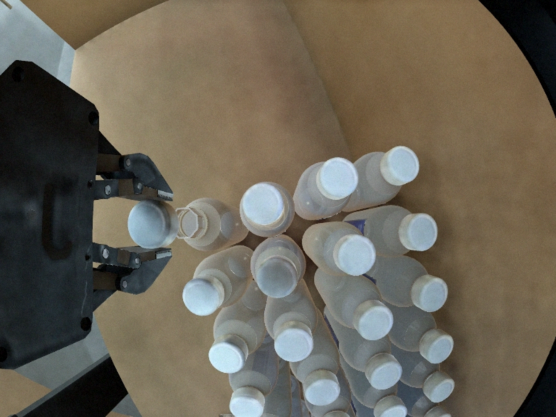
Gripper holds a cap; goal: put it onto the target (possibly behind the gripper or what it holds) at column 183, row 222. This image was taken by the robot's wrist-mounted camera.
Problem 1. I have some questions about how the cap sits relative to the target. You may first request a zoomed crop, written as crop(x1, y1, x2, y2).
crop(130, 160, 230, 260)
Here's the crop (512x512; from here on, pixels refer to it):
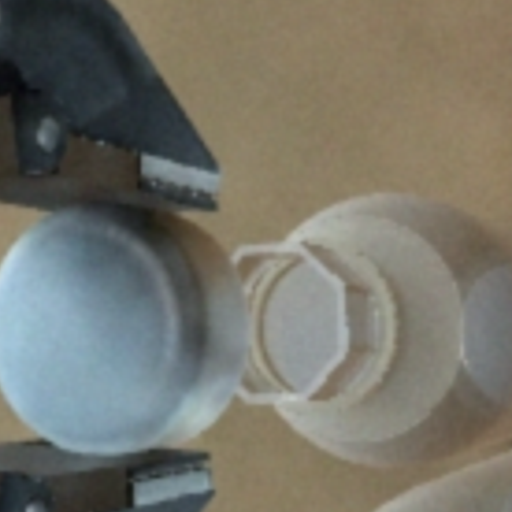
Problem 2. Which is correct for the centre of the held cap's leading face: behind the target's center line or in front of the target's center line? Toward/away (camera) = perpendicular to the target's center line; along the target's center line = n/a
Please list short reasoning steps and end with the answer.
Leading end at [144, 328], target at [272, 322]
Gap along the axis ≈ 31.9 mm
Pushed straight on, it lands at [237, 332]
Its miss has a component of 35.0 px away from the viewer
Scale that way ≈ 5.67 px/mm
Offset = 35.0 / 5.67 = 6.2 mm
Answer: behind
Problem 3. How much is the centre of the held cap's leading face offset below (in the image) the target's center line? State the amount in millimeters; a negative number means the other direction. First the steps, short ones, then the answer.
Leading end at [144, 328], target at [272, 322]
Gap along the axis ≈ 31.9 mm
Pushed straight on, it lands at [237, 332]
Its miss has a component of 10.9 px toward the bottom of the picture
Scale that way ≈ 6.33 px/mm
Offset = 10.9 / 6.33 = 1.7 mm
Answer: +1.7
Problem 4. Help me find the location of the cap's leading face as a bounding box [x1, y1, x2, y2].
[44, 209, 253, 448]
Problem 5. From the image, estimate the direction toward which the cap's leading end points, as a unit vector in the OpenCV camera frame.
[-0.04, 0.07, 1.00]
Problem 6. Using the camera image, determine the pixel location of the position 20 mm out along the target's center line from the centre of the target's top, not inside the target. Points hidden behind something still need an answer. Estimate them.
[220, 319]
